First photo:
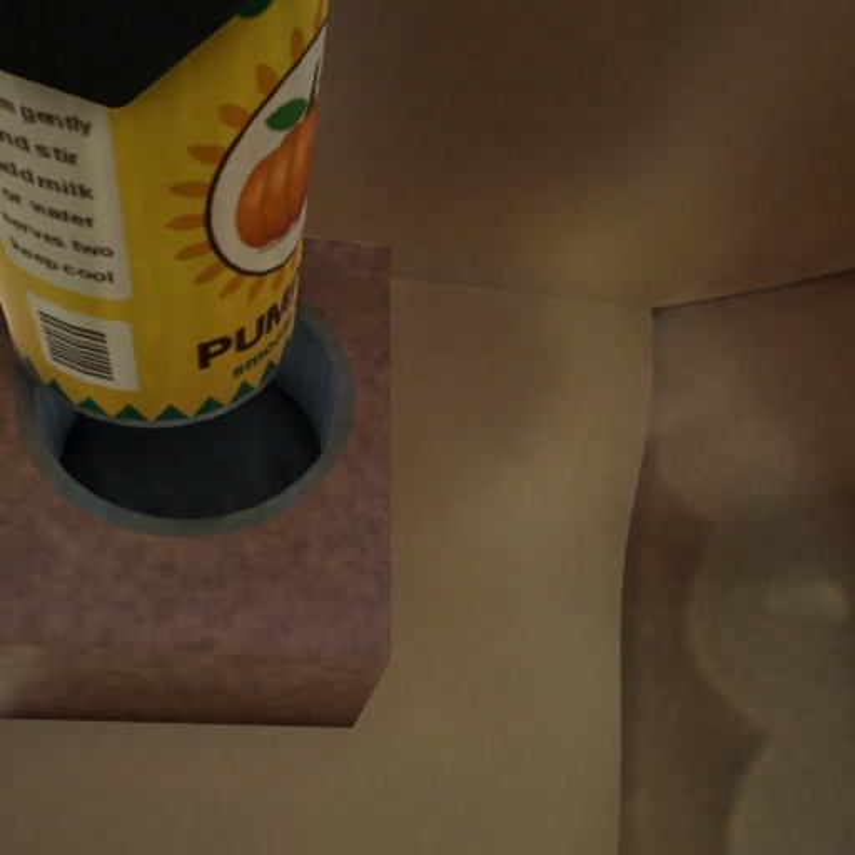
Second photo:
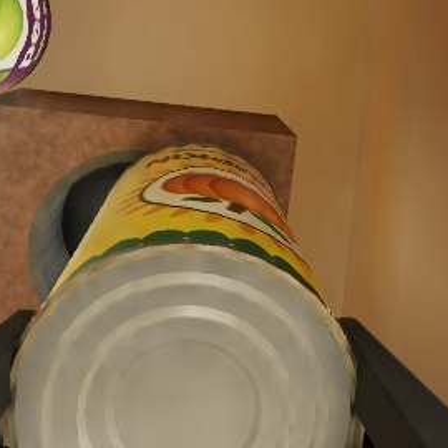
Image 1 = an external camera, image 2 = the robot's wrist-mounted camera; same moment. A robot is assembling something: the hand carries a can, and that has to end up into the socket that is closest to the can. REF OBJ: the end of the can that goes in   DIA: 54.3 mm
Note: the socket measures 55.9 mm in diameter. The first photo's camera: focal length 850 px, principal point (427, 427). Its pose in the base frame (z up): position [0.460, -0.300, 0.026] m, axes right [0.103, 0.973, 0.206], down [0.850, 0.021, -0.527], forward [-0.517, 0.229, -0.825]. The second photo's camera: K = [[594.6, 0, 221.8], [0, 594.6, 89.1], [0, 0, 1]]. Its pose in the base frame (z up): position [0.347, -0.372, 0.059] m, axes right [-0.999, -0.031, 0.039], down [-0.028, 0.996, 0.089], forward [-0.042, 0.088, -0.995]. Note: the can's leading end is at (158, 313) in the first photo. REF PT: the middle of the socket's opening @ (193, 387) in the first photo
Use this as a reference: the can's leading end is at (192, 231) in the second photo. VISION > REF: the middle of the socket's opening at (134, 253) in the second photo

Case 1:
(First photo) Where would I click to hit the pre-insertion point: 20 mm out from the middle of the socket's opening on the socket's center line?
(190, 322)

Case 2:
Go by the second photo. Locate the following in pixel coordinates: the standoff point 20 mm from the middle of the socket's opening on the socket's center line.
(125, 281)

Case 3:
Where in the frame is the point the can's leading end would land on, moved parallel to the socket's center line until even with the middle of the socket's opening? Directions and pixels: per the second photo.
(192, 230)

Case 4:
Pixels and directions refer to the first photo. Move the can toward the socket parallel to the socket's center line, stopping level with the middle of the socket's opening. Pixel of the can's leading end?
(158, 316)

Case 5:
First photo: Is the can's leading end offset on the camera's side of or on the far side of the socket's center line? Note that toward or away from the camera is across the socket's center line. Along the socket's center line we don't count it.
far side

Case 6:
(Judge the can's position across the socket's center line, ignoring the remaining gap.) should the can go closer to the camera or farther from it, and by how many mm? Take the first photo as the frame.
closer to the camera, 18 mm

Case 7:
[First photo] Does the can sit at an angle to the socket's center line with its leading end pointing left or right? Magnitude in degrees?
0°

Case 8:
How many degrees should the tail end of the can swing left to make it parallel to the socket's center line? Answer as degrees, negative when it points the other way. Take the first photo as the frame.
0

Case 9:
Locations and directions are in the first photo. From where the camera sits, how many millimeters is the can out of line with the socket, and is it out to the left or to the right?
6 mm, to the left

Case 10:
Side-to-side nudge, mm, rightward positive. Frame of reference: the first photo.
6 mm

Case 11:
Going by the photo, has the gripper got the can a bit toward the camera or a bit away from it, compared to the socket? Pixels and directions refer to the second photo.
A bit toward the camera, 10 mm.

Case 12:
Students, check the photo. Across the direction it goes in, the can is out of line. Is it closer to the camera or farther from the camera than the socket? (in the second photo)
Closer

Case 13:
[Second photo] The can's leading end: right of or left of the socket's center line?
right

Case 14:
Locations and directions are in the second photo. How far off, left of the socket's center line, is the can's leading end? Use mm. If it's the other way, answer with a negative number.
-16
